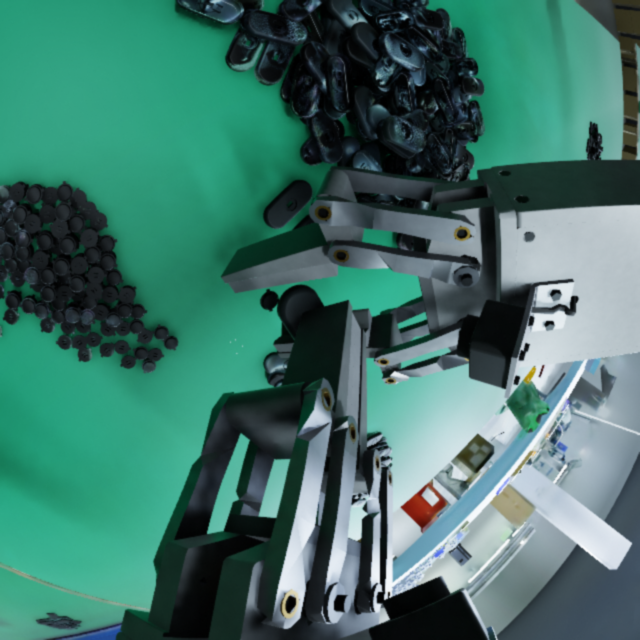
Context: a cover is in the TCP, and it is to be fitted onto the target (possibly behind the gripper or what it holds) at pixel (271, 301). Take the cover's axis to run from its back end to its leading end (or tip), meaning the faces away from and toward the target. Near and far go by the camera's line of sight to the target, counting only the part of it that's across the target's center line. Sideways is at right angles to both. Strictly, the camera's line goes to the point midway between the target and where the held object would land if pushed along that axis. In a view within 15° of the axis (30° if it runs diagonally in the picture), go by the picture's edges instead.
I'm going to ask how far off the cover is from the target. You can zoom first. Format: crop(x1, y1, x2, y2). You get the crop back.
crop(240, 240, 370, 370)
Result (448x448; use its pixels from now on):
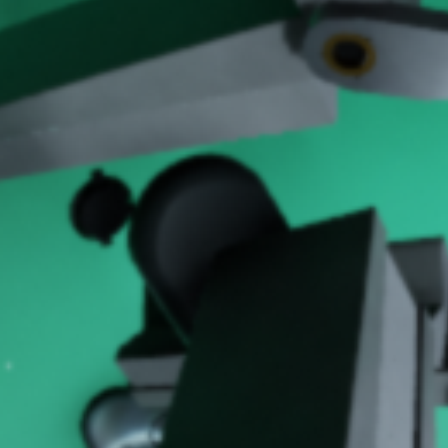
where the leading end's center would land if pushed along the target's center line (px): (129, 198)
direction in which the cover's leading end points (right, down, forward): [-0.49, -0.38, 0.78]
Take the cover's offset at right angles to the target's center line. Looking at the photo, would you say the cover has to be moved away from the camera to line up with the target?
No
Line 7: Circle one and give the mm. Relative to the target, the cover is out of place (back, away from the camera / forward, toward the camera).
Back, away from the camera, 1.5 mm
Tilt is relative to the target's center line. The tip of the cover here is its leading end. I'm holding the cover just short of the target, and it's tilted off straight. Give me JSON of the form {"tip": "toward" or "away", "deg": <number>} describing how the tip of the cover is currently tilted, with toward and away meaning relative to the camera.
{"tip": "away", "deg": 5}
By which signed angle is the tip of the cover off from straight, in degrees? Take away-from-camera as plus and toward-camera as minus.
+5°
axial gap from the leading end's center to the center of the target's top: 34.8 mm
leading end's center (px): (237, 289)
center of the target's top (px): (107, 213)
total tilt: 5 degrees
